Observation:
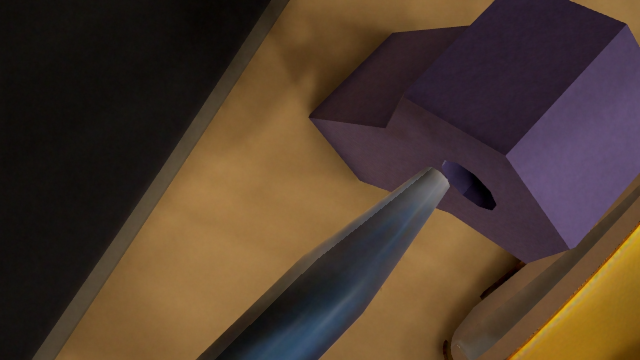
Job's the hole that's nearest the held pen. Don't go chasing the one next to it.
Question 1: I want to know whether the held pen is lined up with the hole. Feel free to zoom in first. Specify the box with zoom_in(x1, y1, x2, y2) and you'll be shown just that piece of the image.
zoom_in(240, 0, 600, 360)
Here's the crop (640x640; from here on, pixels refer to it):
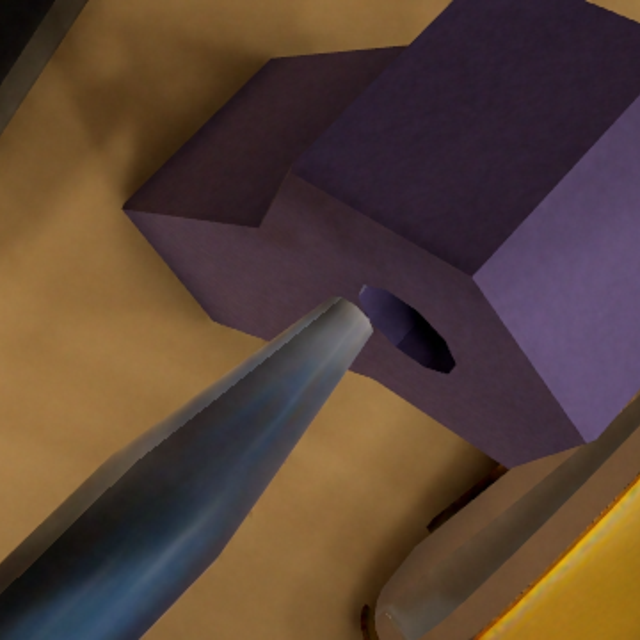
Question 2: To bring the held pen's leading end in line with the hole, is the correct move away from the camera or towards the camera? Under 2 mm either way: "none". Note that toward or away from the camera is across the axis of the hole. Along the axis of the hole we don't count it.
Away
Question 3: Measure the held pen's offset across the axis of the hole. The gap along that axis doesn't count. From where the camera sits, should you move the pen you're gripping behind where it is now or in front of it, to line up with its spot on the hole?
Behind
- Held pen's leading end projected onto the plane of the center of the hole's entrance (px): [387, 276]
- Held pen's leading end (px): [350, 316]
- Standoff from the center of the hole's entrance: 4 mm
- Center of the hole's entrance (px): [406, 329]
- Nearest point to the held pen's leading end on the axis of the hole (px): [371, 367]
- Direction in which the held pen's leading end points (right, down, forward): [0.67, -0.67, 0.32]
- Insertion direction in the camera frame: [0.69, -0.70, 0.21]
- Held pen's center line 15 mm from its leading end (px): [211, 464]
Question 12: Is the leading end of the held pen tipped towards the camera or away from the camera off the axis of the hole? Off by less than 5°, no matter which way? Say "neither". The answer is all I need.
Away
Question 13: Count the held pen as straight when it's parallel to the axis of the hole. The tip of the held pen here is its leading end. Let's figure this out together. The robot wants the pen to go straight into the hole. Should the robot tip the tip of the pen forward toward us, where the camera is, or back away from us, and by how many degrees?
Forward toward us, 6.8 degrees.
